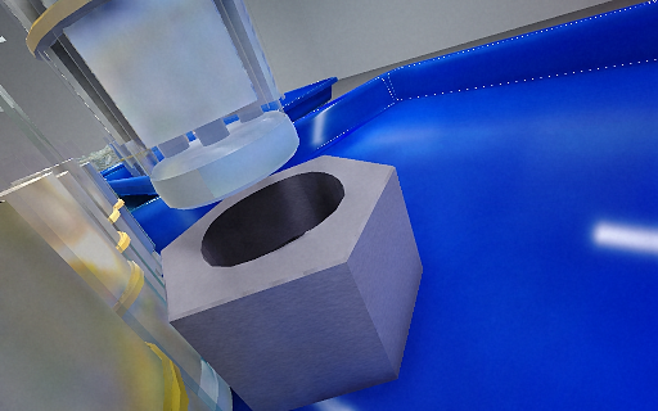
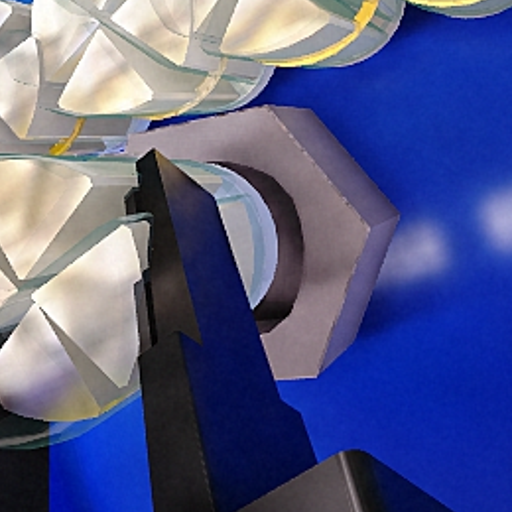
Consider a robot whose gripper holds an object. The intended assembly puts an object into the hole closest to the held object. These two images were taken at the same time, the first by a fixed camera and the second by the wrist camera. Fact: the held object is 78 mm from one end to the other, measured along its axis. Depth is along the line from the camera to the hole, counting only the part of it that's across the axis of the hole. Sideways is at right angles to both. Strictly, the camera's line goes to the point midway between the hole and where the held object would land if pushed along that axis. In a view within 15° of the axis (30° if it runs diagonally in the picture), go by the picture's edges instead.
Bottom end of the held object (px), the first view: (237, 171)
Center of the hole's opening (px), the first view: (271, 210)
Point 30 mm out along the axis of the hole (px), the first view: (215, 105)
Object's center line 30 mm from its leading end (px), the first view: (167, 49)
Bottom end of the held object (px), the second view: (200, 244)
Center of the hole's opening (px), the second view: (217, 250)
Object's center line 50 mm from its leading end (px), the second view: (88, 275)
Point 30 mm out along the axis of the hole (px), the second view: (164, 267)
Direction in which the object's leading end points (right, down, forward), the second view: [0.44, 0.00, 0.90]
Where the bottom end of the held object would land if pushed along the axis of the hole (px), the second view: (222, 237)
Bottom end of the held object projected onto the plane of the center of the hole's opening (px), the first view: (261, 213)
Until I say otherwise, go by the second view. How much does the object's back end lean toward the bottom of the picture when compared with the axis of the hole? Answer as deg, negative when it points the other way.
0
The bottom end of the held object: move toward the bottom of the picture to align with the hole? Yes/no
Yes
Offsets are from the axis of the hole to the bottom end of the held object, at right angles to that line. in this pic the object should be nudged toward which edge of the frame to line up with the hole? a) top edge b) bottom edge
b
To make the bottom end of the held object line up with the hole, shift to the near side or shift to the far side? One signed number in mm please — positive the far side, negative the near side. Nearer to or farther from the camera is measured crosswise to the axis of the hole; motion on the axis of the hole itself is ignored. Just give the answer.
2
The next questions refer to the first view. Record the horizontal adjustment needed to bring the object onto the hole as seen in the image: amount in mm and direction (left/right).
3 mm right
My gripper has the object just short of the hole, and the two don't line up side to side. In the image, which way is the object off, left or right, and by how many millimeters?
Left, 3 mm
